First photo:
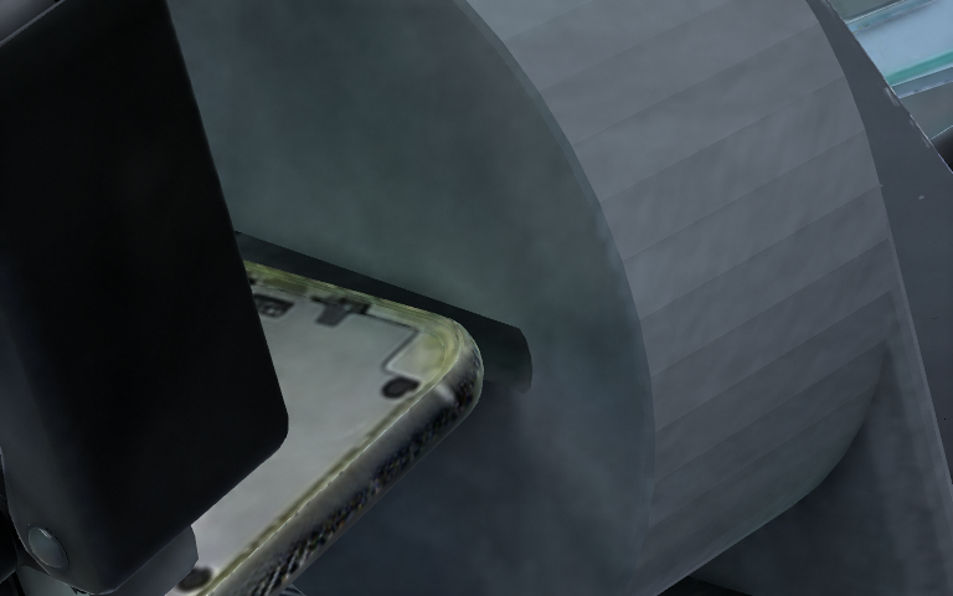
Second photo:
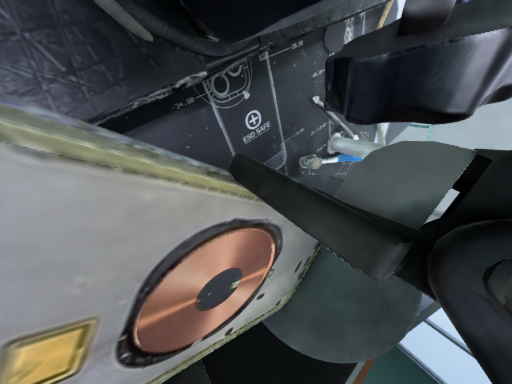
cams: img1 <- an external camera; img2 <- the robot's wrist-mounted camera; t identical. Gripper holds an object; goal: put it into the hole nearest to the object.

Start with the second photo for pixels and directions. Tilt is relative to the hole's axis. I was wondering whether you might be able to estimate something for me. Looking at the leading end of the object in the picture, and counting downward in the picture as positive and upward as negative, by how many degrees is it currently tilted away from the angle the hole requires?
+2°
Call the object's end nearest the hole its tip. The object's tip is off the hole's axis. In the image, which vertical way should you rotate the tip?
Up
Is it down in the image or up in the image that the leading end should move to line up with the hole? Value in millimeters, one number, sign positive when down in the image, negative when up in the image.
+0.5
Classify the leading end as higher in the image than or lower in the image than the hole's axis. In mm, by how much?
Higher, 0.5 mm
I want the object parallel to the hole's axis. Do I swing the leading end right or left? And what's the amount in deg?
Left, 12°
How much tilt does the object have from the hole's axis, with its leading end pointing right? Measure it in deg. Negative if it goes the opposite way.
+12
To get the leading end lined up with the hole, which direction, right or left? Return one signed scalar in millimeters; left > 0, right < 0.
+2.0
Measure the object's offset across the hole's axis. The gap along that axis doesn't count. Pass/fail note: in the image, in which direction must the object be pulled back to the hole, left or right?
Left
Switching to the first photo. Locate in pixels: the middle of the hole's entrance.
(333, 294)
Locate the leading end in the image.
(310, 290)
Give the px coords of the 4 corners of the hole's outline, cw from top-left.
(155, 202), (528, 331), (535, 398), (165, 262)
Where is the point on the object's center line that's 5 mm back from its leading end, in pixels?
(287, 310)
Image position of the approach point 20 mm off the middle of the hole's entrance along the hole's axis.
(224, 349)
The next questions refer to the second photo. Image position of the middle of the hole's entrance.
(306, 257)
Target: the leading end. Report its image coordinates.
(308, 257)
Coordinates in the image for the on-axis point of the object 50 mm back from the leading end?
(262, 270)
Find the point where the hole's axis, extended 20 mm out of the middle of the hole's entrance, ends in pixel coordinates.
(298, 263)
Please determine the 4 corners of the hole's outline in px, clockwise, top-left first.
(328, 205), (342, 212), (285, 308), (274, 298)
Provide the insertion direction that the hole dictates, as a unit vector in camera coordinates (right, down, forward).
[0.48, 0.17, 0.86]
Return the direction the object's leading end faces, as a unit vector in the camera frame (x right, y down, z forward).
[0.65, 0.17, 0.74]
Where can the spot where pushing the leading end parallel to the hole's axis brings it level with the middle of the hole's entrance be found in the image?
(309, 257)
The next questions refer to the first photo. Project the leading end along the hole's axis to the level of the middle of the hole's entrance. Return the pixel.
(324, 282)
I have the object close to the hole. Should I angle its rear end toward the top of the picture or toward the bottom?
Top
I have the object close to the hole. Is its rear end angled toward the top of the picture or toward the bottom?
Bottom
